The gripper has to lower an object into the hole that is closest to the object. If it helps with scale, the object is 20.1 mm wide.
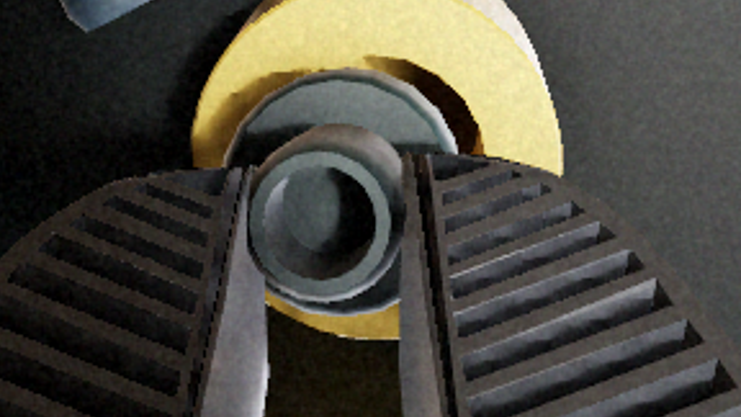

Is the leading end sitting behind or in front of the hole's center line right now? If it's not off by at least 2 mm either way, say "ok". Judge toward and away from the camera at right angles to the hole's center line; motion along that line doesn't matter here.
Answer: ok

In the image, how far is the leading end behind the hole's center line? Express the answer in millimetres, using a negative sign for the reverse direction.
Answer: 0.5

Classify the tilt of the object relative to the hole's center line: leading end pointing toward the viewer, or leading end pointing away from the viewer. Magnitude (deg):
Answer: 11 degrees away

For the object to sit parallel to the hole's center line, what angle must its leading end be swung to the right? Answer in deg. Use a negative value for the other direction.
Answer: -3

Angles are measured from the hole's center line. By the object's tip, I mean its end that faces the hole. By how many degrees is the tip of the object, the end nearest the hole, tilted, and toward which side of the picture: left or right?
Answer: 3° to the right
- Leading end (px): (351, 177)
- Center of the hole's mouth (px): (374, 164)
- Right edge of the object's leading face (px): (460, 198)
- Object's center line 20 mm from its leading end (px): (332, 203)
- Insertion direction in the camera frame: [0.06, -0.13, 0.99]
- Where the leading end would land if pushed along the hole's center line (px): (353, 165)
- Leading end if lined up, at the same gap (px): (372, 175)
